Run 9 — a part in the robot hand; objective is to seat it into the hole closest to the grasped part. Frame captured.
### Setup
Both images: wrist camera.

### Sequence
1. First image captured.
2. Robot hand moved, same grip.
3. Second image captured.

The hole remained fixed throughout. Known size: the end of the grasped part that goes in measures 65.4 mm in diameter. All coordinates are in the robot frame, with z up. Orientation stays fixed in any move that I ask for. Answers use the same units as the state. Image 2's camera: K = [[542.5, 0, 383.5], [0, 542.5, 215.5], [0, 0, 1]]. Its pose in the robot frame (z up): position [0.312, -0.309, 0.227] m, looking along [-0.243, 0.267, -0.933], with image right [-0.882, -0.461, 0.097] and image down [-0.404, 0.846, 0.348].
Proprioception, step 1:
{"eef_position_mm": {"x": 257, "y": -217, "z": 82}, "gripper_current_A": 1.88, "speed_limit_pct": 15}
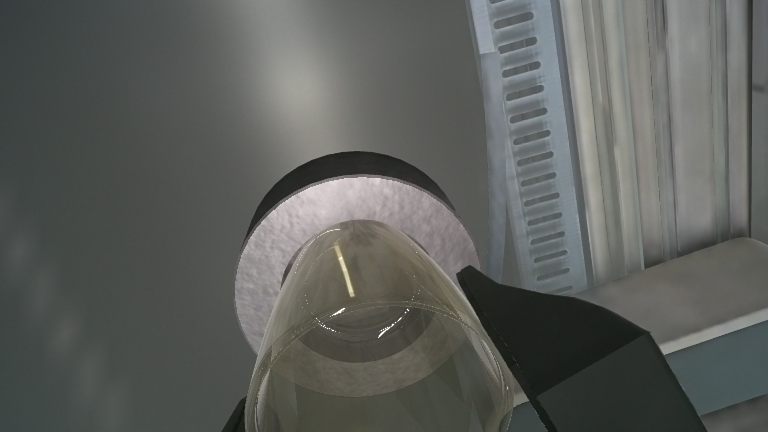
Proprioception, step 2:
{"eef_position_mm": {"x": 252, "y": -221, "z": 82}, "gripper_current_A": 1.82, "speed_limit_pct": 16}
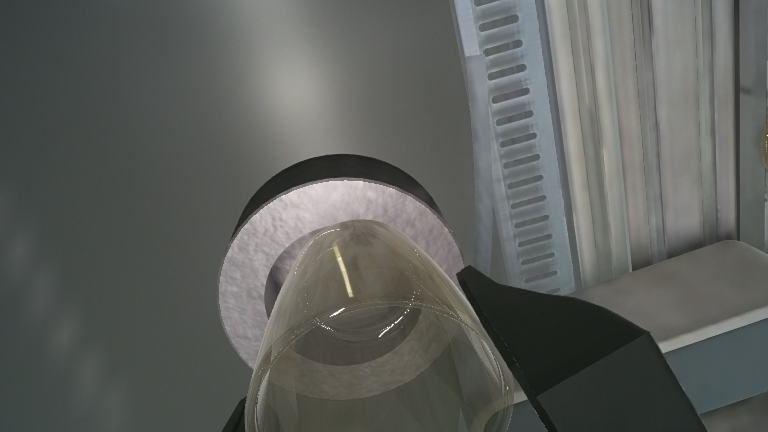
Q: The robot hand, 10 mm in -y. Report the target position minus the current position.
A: {"x": 0, "y": -10, "z": 0}
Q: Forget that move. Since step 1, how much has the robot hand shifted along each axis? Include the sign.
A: {"x": -5, "y": -4, "z": 0}
